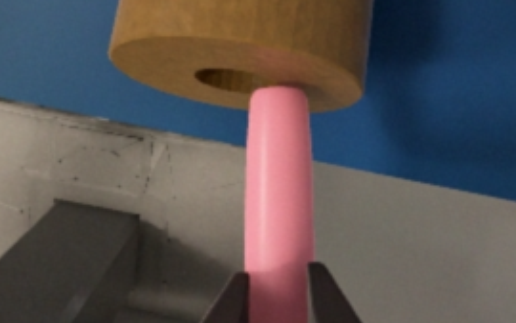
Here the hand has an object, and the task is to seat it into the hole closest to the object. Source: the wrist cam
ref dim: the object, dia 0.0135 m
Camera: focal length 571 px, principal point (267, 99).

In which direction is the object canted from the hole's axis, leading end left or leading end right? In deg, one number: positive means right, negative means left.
-8
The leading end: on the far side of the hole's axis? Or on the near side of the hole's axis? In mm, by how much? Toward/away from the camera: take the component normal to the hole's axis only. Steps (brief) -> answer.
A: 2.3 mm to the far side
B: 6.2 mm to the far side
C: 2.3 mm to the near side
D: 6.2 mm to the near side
Leading end at (278, 93), hole at (236, 81)
Gap along the axis ≈ 2.7 mm
Pushed straight in, it lands at (280, 80)
Its miss has a component of 7.7 px to the near side
Scale that way ≈ 1.24 px/mm
Offset = 7.7 / 1.24 = 6.2 mm
So: D
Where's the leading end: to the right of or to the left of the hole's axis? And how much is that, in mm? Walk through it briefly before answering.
Leading end at (278, 93), hole at (236, 81)
Gap along the axis ≈ 2.7 mm
Pushed straight in, it lands at (280, 80)
Its miss has a component of 43.5 px right
Scale that way ≈ 4.71 px/mm
Offset = 43.5 / 4.71 = 9.2 mm
So: right, 9.2 mm
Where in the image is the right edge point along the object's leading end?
(307, 93)
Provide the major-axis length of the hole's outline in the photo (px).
86 px
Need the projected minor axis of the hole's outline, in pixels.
22 px
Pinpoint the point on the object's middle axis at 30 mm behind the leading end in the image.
(279, 243)
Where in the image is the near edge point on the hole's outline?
(236, 69)
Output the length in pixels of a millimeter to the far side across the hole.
1.2
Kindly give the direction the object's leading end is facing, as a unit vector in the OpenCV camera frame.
[0.00, -0.97, 0.23]
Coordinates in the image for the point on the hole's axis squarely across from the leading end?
(234, 93)
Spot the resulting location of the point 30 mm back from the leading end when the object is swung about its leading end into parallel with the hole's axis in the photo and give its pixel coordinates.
(258, 241)
